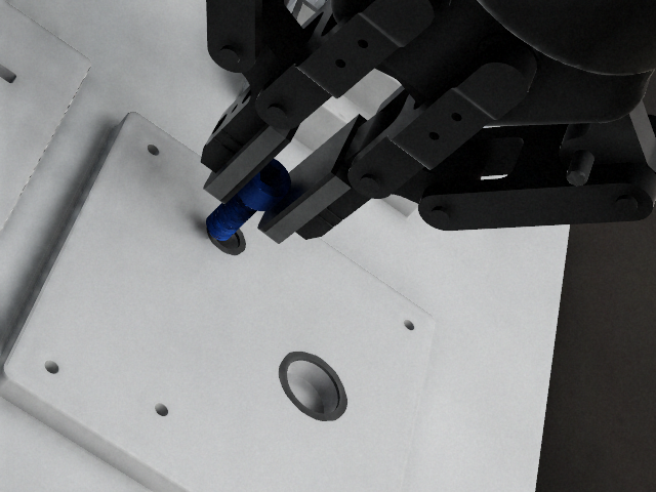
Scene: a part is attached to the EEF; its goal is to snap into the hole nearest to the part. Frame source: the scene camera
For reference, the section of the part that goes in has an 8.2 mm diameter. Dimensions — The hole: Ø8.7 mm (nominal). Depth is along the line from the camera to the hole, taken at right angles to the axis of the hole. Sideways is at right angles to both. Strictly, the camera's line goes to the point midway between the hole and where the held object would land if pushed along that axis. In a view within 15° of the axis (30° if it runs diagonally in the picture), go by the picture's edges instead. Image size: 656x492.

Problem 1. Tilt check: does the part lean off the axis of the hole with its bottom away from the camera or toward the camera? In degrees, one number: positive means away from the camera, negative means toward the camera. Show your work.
If it were straight, the part would be seen about 52° from end-on
It's seen about 44° from end-on
Its top leans 52 - 44 = 8° toward the camera, so its bottom points away from the camera
=> 8
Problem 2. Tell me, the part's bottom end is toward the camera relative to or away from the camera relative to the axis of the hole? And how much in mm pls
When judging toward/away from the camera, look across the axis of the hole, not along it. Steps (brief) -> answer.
Bottom at (218, 227), hole at (226, 236)
Gap along the axis ≈ 4.2 mm
Pushed straight in, it lands at (209, 236)
Its miss has a component of 11.9 px toward the camera
Scale that way ≈ 2.28 px/mm
Offset = 11.9 / 2.28 = 5.2 mm
=> 5.2 mm toward
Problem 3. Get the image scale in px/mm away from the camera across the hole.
2.3
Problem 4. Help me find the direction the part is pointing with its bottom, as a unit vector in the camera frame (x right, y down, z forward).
[-0.54, 0.48, 0.69]
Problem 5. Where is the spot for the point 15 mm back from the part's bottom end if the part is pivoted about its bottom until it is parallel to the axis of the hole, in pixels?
(248, 195)
